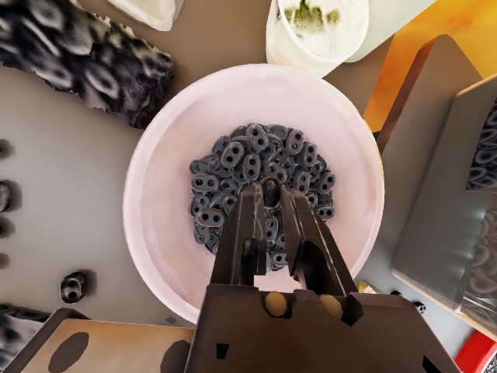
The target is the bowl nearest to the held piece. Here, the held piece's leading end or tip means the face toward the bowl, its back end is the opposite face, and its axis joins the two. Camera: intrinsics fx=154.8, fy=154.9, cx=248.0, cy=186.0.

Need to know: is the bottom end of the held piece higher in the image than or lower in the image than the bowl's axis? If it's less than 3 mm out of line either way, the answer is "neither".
higher
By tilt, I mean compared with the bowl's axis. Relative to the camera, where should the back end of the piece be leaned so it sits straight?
Away from the camera
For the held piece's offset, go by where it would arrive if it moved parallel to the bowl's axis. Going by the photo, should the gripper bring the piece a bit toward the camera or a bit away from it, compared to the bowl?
A bit away from the camera, 12.9 mm.
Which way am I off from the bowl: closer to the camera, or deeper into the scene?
Closer to the camera.
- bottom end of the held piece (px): (269, 192)
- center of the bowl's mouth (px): (280, 203)
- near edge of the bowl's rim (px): (152, 157)
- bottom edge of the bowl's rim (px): (238, 317)
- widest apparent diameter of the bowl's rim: 243 px
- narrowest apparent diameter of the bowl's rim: 224 px
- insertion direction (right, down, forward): [-0.23, -0.07, 0.97]
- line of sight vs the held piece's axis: 8 deg
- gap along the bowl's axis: 4.4 mm
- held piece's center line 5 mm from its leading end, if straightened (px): (272, 192)
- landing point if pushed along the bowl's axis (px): (267, 191)
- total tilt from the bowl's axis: 16 deg
